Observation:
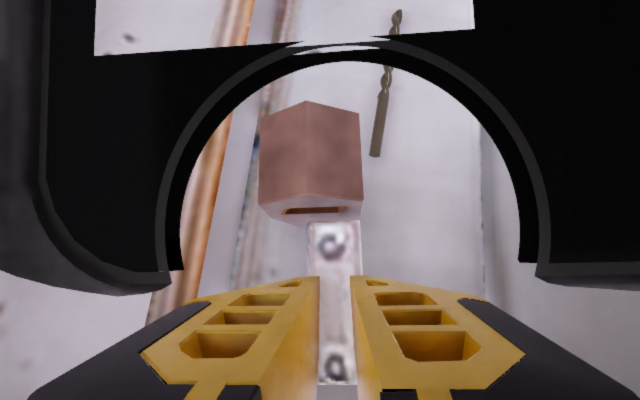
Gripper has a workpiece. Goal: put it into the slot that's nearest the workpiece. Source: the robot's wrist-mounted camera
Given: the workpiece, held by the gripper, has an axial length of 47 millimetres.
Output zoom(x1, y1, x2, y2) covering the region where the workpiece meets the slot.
zoom(190, 120, 470, 400)
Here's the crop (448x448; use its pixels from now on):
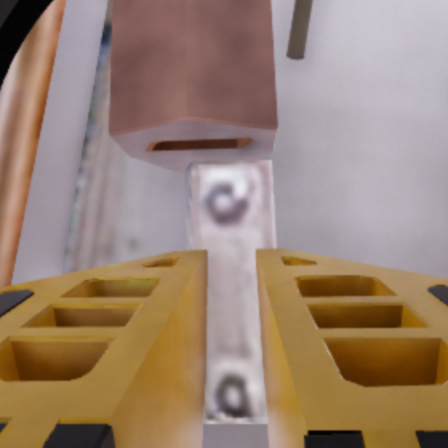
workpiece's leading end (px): [227, 160]
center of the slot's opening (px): [197, 144]
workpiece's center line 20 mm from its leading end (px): [231, 270]
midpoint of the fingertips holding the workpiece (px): [230, 276]
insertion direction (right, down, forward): [-0.02, -0.96, 0.27]
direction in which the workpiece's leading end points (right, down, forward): [-0.03, -0.99, 0.16]
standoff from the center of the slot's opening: 3 mm
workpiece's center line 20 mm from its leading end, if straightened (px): [230, 270]
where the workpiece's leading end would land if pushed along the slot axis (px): [226, 144]

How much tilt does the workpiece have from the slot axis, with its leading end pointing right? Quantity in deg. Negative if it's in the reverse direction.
-1

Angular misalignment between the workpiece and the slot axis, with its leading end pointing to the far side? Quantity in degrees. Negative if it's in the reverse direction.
-6

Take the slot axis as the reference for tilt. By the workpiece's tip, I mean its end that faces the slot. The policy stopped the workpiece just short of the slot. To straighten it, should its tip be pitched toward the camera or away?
Its tip should be pitched away from the camera.
